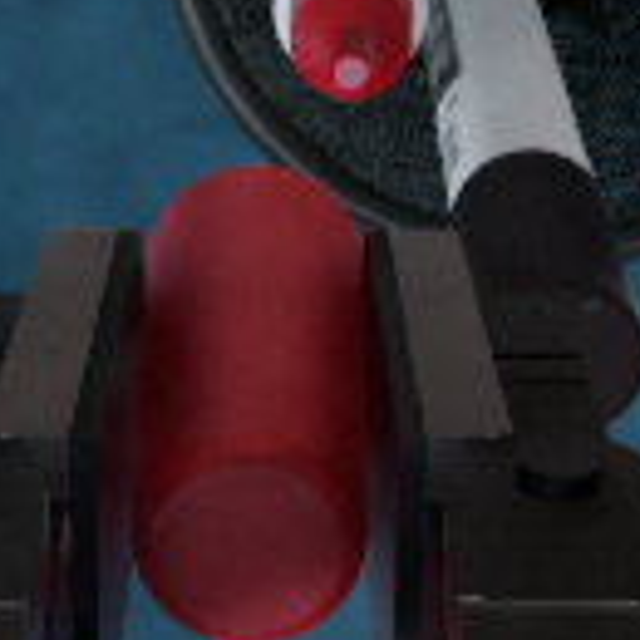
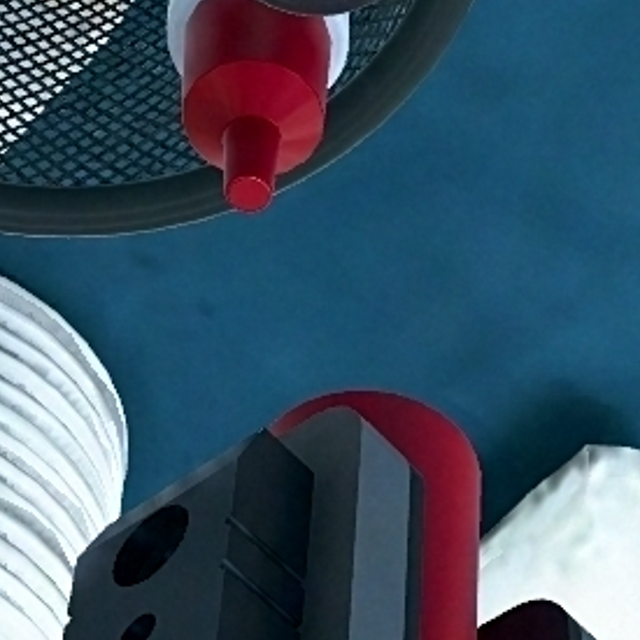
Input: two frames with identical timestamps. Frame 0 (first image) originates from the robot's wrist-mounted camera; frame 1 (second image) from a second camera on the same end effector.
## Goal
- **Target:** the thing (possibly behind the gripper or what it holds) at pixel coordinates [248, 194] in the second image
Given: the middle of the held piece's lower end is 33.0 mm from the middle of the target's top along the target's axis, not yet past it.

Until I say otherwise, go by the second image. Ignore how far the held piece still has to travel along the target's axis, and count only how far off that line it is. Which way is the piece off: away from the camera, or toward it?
away

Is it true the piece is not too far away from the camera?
No

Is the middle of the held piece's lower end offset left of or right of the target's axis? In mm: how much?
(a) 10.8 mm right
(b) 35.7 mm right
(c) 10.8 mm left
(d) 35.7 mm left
a
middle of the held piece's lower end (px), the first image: (254, 266)
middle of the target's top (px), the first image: (351, 73)
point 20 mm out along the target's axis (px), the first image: (360, 139)
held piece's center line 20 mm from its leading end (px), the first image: (252, 377)
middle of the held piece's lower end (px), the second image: (364, 479)
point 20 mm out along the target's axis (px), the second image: (233, 341)
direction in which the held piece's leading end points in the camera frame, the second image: [-0.05, -0.67, 0.74]
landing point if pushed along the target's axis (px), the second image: (375, 224)
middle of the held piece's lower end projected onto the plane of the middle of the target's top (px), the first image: (257, 136)

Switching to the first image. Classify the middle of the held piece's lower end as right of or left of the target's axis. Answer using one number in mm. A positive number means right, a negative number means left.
-9.3
